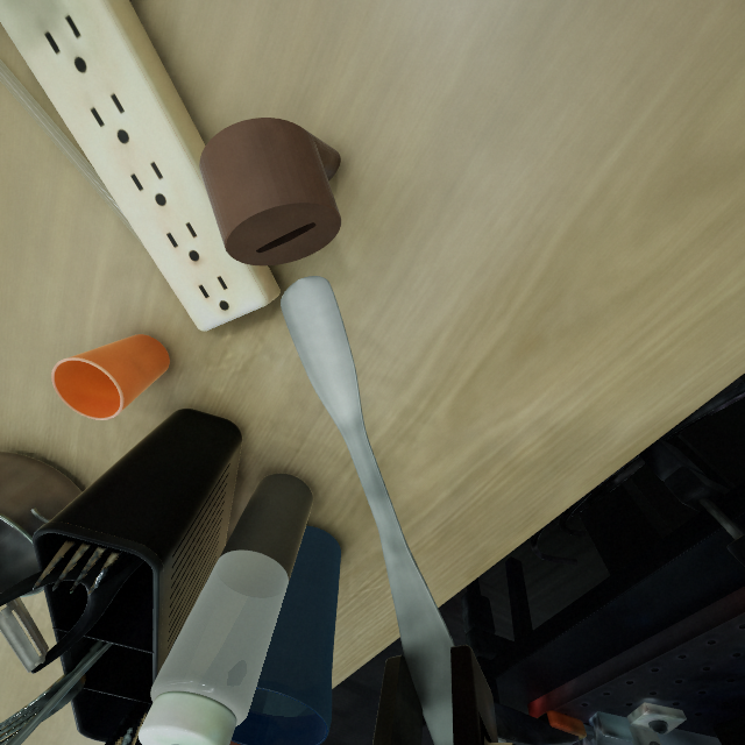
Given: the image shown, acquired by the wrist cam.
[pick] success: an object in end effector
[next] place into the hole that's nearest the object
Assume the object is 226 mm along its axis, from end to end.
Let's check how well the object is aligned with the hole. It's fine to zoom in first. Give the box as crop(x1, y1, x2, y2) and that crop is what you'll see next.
crop(140, 190, 450, 500)
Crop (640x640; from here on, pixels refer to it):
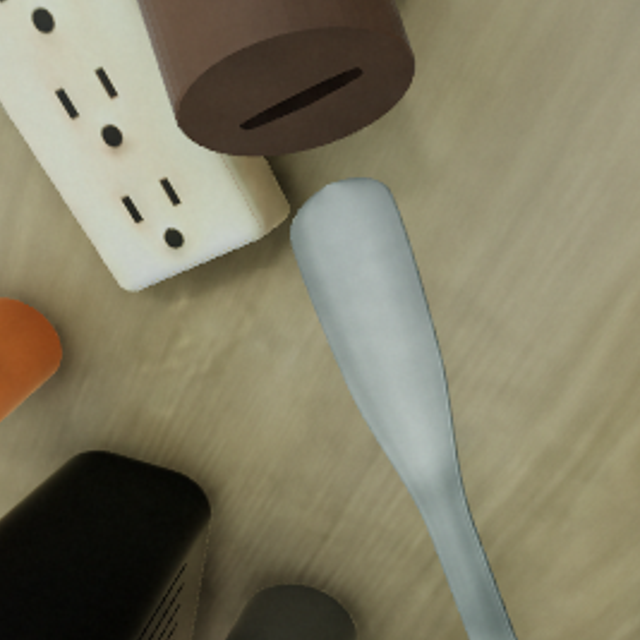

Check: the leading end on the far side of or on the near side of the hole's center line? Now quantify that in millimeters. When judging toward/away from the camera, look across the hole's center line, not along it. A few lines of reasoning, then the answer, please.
Leading end at (330, 185), hole at (301, 100)
Gap along the axis ≈ 15.4 mm
Pushed straight in, it lands at (304, 110)
Its miss has a component of 10.4 px to the far side
Scale that way ≈ 2.55 px/mm
Offset = 10.4 / 2.55 = 4.1 mm
Answer: 4.1 mm to the far side

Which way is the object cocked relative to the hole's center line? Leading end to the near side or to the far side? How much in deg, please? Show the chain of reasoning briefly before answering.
If it were straight, the object would be seen about 70° from end-on
It's seen about 68° from end-on
Its back end leans 70 - 68 = 2° to the near side, so its leading end points to the far side
Answer: 2° to the far side

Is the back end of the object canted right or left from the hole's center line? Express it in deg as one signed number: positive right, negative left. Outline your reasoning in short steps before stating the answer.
Leading end at (330, 185)
50 mm back along its center line: (417, 433)
If it were straight, that would be at (413, 435)
The difference has a component of 4.1 px right
At about 5.43 px/mm, that's 4.1 / 5.43 = 0.8 mm
Its back end leans asin(0.8 / 50) = 1° that way, so its leading end points left
Answer: +1
